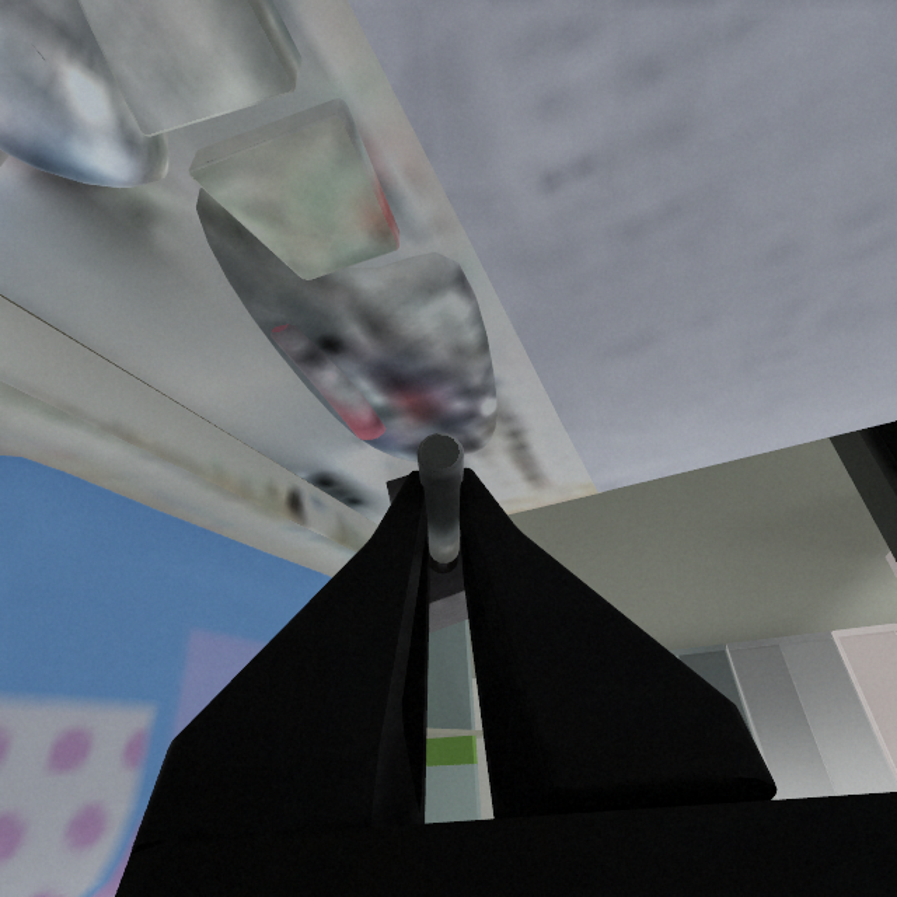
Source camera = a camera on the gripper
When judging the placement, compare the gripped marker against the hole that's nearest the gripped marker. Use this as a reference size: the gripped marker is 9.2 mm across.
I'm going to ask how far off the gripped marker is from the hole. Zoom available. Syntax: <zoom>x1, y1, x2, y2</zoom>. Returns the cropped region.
<zoom>380, 500, 530, 650</zoom>
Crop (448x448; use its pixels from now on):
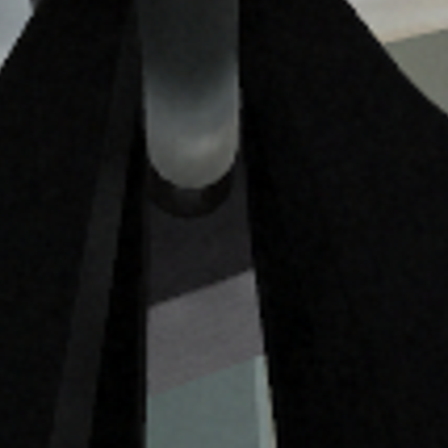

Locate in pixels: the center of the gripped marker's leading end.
(192, 146)

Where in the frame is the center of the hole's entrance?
(188, 173)

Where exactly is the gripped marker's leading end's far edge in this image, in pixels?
(192, 103)

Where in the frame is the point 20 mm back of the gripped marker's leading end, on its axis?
(189, 83)

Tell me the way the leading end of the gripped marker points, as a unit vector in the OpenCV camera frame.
[0.00, 0.47, 0.88]

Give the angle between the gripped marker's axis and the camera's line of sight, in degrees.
16°

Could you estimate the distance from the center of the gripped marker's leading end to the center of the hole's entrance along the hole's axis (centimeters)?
1.53 cm

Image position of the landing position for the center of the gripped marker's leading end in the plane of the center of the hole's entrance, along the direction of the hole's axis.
(192, 195)

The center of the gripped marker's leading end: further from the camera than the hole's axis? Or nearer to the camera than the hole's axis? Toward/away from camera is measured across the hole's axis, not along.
Nearer

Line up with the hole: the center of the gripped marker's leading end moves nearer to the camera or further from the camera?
Further

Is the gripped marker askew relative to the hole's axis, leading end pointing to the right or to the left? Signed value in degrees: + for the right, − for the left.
1

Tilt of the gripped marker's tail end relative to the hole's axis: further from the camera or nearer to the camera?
Nearer

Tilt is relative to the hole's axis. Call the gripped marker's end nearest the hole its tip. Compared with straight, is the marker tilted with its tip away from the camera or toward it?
It's tilted with its tip away from the camera.
